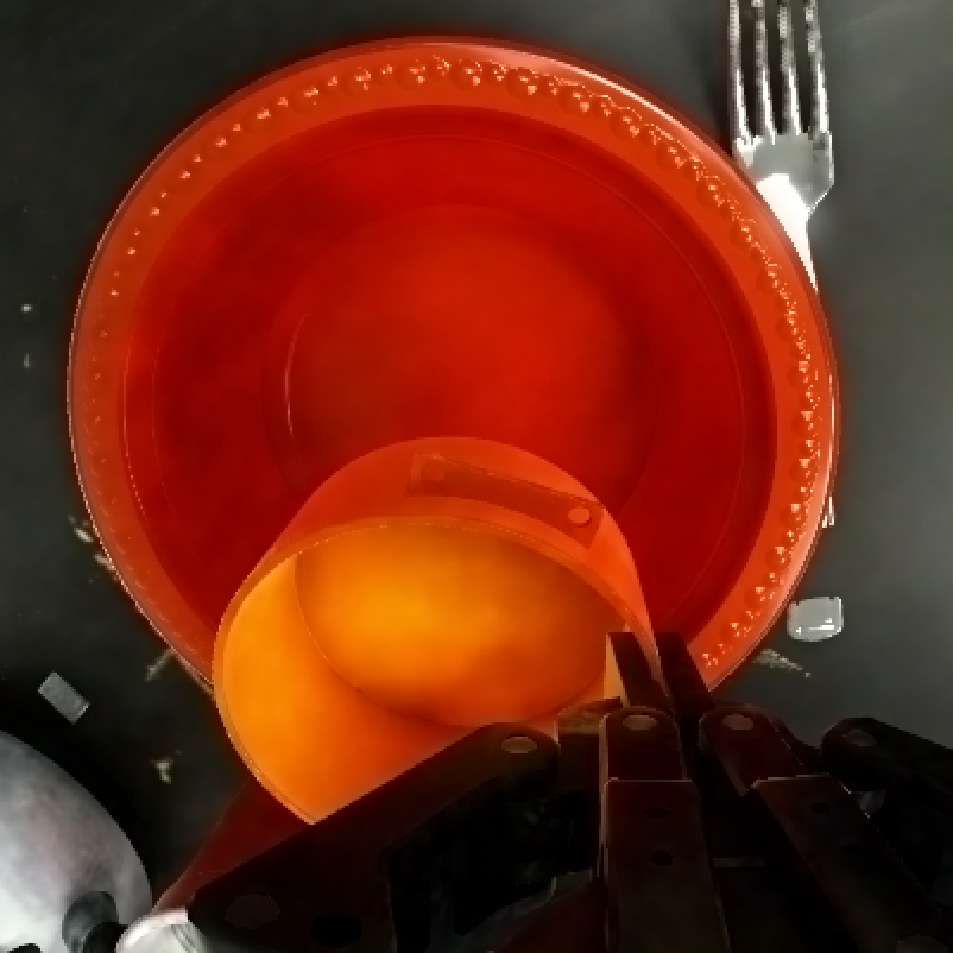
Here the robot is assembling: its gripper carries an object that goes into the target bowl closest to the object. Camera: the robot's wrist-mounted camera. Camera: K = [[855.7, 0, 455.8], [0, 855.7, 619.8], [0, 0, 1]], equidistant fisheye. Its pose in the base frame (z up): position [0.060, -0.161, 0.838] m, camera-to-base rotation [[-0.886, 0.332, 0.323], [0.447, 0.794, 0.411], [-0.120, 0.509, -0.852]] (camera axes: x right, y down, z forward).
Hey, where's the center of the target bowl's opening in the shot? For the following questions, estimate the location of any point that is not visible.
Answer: (422, 442)
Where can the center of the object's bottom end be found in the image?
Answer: (459, 595)
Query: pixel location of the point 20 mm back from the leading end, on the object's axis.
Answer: (449, 649)
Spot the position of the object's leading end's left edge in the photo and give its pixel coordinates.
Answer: (296, 544)
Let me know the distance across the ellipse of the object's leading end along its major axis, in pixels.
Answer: 339
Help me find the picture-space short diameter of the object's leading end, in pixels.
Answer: 282
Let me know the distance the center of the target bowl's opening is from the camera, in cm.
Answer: 18.3 cm
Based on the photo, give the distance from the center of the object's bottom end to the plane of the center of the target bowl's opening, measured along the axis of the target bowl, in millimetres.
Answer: 5.4
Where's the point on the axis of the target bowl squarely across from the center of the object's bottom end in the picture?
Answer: (418, 450)
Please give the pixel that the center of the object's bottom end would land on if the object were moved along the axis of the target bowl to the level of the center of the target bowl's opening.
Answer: (462, 583)
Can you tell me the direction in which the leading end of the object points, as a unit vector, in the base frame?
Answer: [-0.03, -0.07, -1.00]
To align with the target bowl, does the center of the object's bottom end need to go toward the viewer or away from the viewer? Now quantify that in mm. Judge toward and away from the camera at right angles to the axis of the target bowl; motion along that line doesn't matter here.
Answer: 29.7 mm toward
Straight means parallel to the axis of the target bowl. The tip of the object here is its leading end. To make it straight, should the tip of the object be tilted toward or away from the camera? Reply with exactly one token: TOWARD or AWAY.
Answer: AWAY
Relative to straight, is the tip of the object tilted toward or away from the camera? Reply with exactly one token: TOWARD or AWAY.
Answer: TOWARD
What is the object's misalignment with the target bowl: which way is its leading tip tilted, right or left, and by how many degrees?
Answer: Left, 2 degrees
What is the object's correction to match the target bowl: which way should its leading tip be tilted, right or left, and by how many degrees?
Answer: Right, 2 degrees
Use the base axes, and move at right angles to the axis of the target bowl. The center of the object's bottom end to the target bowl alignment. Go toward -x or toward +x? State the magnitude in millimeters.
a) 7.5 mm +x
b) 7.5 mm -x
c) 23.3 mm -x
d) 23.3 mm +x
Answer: b
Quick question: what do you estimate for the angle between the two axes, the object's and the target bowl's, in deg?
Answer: 4
